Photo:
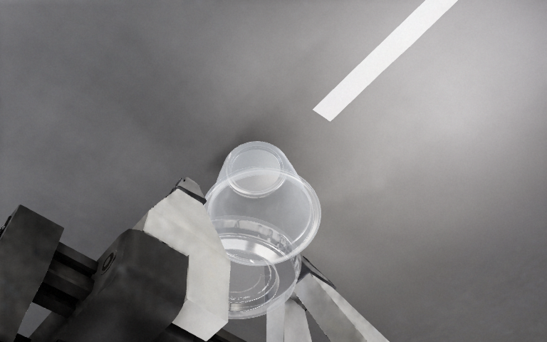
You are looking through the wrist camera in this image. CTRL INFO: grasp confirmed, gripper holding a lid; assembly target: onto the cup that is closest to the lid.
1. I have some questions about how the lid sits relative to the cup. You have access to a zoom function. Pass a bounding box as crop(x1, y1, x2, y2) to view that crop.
crop(60, 72, 330, 342)
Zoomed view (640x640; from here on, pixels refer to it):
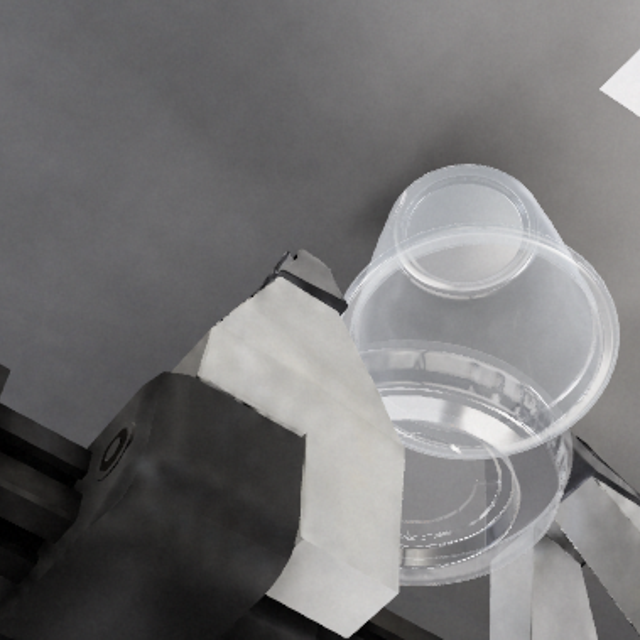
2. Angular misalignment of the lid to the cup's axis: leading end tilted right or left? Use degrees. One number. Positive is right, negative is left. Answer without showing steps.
+5
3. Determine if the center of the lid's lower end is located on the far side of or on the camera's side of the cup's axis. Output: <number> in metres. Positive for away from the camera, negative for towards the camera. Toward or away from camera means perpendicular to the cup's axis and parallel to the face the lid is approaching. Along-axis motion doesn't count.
+0.0111
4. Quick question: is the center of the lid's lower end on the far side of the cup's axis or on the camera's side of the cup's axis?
Far side
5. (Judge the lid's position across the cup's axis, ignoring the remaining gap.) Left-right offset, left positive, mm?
10.4 mm
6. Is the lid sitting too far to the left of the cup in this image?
Yes
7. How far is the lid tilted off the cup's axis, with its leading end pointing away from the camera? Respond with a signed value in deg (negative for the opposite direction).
-6
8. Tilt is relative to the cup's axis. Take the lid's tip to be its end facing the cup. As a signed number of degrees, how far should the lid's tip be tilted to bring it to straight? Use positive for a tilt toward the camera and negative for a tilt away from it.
-6°
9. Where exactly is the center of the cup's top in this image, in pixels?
(477, 352)
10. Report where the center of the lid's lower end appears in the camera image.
(413, 456)
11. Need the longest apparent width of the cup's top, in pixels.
289 px
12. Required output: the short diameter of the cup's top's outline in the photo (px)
231 px
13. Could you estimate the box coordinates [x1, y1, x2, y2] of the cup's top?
[333, 229, 618, 461]
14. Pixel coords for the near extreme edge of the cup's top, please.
(471, 226)
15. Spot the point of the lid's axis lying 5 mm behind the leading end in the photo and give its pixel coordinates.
(411, 482)
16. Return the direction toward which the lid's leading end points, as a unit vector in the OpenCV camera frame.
[0.00, -0.61, 0.79]
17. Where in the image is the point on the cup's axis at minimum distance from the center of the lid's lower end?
(481, 392)
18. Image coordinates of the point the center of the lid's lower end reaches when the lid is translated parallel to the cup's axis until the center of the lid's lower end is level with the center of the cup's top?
(412, 414)
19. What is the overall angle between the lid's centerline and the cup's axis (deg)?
8°
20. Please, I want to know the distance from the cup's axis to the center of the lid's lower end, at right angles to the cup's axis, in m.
0.0152 m
